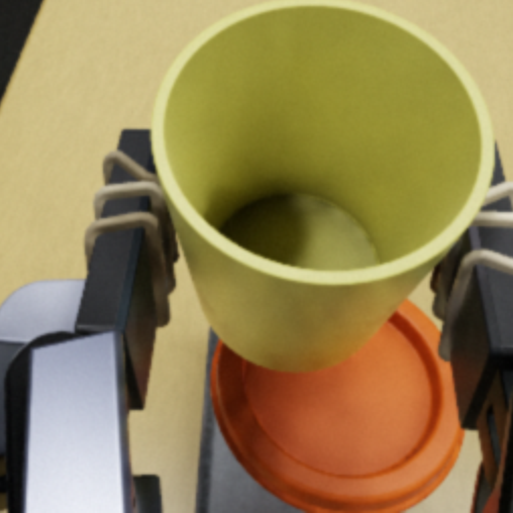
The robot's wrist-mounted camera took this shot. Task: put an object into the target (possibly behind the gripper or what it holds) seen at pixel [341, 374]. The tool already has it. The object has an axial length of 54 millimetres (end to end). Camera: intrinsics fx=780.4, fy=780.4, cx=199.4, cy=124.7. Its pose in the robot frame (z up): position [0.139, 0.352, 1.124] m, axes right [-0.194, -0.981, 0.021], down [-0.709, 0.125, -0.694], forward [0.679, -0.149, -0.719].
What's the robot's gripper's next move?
Tilt the object's top 11 degrees away from the camera, pivoting on its lower end. Move the object 14 mm right and 5 mm toward the camera. Then slide it straight in.
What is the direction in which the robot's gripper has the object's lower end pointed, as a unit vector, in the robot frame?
[0.18, -0.08, -0.98]
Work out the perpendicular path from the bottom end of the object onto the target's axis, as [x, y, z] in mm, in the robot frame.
[-11.2, -9.5, 0.0]
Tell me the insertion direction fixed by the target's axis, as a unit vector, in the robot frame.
[0.00, 0.00, -1.00]
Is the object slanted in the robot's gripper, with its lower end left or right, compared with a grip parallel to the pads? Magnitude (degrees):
left, 3 degrees
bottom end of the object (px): (291,277)
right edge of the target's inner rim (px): (441,404)
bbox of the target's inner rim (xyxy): [244, 289, 439, 474]
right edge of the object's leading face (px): (386,305)
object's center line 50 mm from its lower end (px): (317,138)
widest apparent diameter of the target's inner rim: 205 px
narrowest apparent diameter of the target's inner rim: 176 px
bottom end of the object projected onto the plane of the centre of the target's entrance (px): (280,332)
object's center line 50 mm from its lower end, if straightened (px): (327,85)
